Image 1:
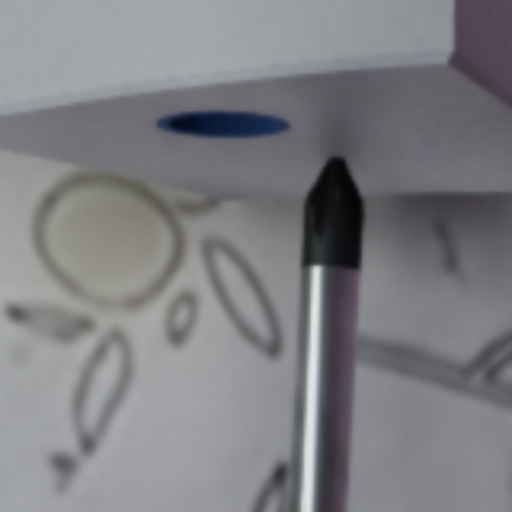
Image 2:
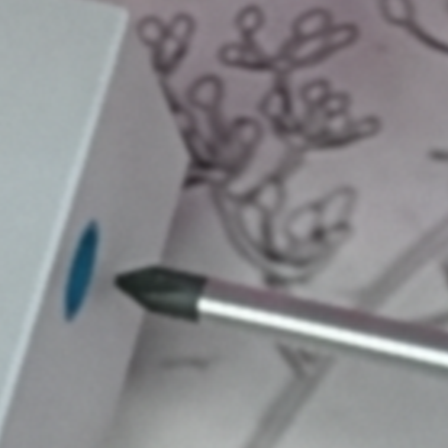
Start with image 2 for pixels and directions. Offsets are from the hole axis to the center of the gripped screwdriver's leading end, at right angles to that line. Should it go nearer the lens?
Yes
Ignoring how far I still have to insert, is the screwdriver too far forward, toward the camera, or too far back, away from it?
It's too far back.
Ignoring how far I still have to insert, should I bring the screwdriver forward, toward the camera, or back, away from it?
I should bring it forward.
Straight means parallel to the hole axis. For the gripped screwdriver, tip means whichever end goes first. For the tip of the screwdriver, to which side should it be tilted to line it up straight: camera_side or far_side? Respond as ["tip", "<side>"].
["tip", "camera_side"]
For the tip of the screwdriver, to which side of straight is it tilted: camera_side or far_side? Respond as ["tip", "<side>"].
["tip", "far_side"]
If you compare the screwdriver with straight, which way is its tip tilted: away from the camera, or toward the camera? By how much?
Away from the camera, 4 degrees
